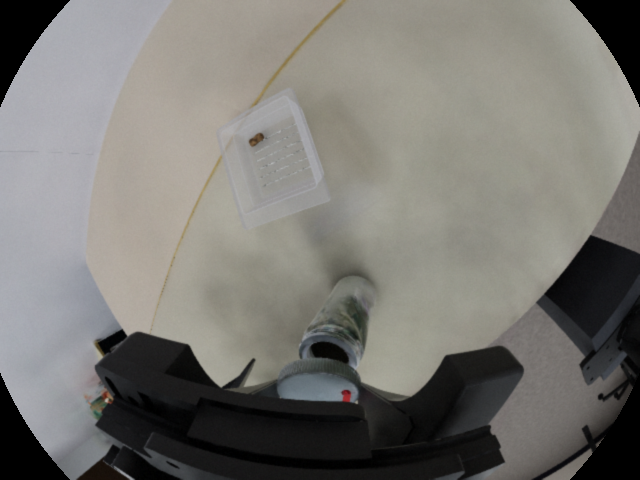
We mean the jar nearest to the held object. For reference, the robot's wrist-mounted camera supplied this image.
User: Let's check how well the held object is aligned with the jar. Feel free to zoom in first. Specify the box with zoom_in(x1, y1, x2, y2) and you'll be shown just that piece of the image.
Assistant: zoom_in(240, 290, 390, 440)
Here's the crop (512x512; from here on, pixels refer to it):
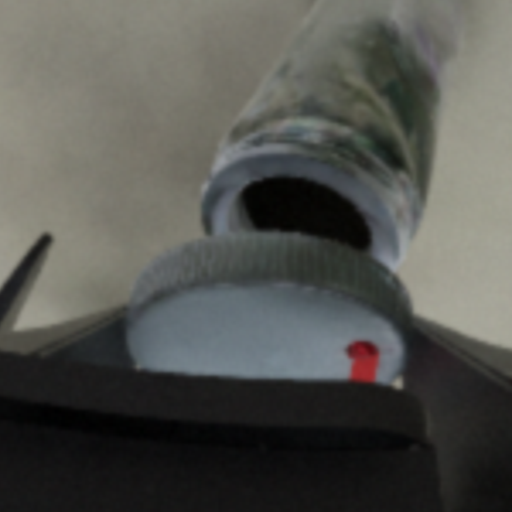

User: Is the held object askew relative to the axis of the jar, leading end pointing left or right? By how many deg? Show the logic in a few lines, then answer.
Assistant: Leading end at (270, 312)
10 mm back along its center line: (267, 355)
If it were straight, that would be at (253, 348)
The difference has a component of 16.2 px right
At about 5.57 px/mm, that's 16.2 / 5.57 = 2.9 mm
Its rear end leans asin(2.9 / 10) = 17° that way, so its leading end points left
Answer: left, 17°

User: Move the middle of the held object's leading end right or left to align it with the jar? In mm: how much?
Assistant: left, 1.5 mm

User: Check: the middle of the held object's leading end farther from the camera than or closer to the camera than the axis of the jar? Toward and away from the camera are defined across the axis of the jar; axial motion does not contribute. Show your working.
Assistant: Leading end at (270, 312), jar at (297, 236)
Gap along the axis ≈ 25.3 mm
Pushed straight on, it lands at (307, 231)
Its miss has a component of 8.4 px closer to the camera
Scale that way ≈ 3.32 px/mm
Offset = 8.4 / 3.32 = 2.5 mm
Answer: closer

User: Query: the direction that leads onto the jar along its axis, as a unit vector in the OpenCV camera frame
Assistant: [0.31, -0.21, 0.93]

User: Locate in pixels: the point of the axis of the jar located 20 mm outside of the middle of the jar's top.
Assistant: (268, 298)

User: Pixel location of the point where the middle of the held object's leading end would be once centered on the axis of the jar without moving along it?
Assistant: (259, 316)

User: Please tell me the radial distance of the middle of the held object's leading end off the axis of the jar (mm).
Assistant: 2.9 mm
